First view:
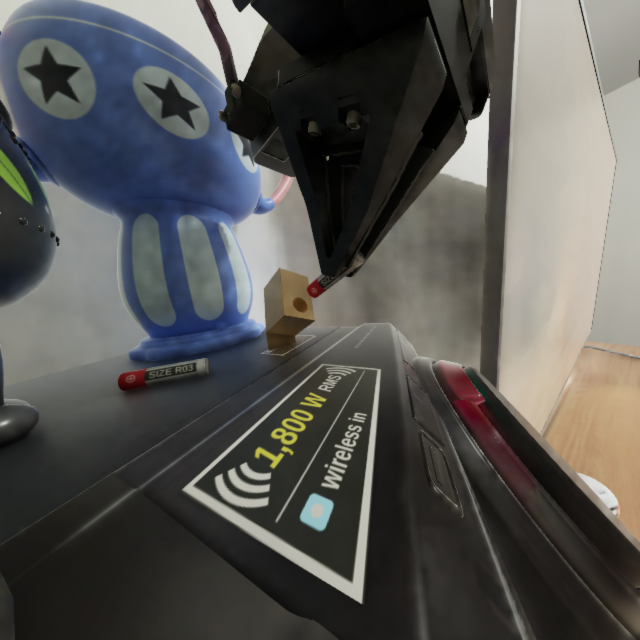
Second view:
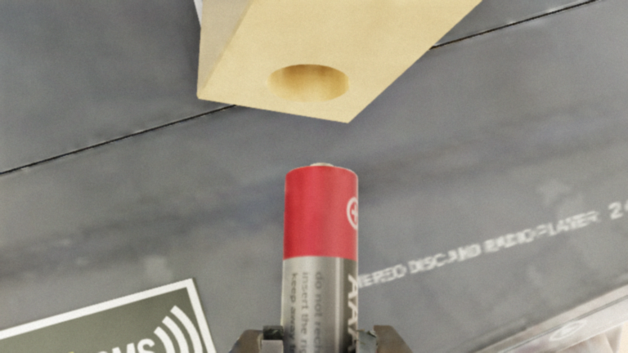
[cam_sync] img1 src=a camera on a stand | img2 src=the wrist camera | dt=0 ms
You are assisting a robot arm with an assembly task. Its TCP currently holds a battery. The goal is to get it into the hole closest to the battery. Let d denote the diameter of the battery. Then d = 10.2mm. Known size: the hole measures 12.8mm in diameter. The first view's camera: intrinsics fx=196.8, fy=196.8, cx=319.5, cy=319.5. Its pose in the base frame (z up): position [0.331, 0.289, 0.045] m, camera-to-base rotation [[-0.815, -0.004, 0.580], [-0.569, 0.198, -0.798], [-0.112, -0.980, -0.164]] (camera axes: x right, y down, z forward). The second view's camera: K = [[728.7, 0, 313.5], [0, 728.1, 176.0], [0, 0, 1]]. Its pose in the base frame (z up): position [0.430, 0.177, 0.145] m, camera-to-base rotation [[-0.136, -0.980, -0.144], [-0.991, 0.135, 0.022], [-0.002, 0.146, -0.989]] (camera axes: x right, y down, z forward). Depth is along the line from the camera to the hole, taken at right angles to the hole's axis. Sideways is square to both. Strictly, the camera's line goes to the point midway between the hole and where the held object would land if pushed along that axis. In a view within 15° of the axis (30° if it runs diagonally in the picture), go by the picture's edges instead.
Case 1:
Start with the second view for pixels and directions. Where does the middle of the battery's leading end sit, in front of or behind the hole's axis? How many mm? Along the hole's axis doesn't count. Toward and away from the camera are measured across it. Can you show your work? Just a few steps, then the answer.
The second view: leading end at (321, 165), hole at (308, 84)
The first view: leading end at (311, 292), hole at (300, 304)
Let g be the gap along the axis, d the offset away from the second view's camera, and s the offset to the right in the second view
s ≈ 2.0 mm
In the second view it looks 11.5 mm out along the axis: 0.89 g + 0.45 d = 11.5
In the first view it looks -1.1 mm across the axis (down is positive): 0.92 d + 0.4 s = -1.1
Solving: g = 14.0 mm, d = -2.1 mm
So: 2.1 mm in front
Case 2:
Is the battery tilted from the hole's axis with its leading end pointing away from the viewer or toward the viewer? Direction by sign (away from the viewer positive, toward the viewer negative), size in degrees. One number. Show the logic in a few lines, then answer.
Leading end at (321, 165)
20 mm back along its center line: (319, 308)
If it were straight, that would be at (321, 306)
The difference has a component of 1.5 px away from the viewer
At about 1.2 px/mm, that's 1.5 / 1.2 = 1.2 mm
Its tail end leans asin(1.2 / 20) = 3° that way, so its leading end points toward the viewer
So: -3
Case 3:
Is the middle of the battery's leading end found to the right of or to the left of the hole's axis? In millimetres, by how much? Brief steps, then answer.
Leading end at (321, 165), hole at (308, 84)
Gap along the axis ≈ 13.9 mm
Pushed straight in, it lands at (321, 78)
Its miss has a component of 13.6 px to the right
Scale that way ≈ 6.68 px/mm
Offset = 13.6 / 6.68 = 2.0 mm
So: 2.0 mm right
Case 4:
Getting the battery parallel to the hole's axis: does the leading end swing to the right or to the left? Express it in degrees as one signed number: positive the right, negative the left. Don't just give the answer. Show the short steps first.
Leading end at (321, 165)
20 mm back along its center line: (319, 308)
If it were straight, that would be at (321, 306)
The difference has a component of 2.3 px to the left
At about 7.47 px/mm, that's 2.3 / 7.47 = 0.3 mm
Its tail end leans asin(0.3 / 20) = 1° that way, so its leading end points to the right
So: -1
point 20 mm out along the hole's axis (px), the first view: (315, 290)
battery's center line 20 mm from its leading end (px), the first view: (329, 277)
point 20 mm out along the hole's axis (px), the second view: (307, 211)
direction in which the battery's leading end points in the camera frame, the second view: [0.02, -0.96, 0.27]
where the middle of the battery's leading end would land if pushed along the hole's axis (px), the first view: (301, 302)
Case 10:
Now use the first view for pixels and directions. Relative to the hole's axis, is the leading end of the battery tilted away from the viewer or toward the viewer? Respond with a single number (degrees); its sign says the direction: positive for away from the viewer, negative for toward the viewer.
2
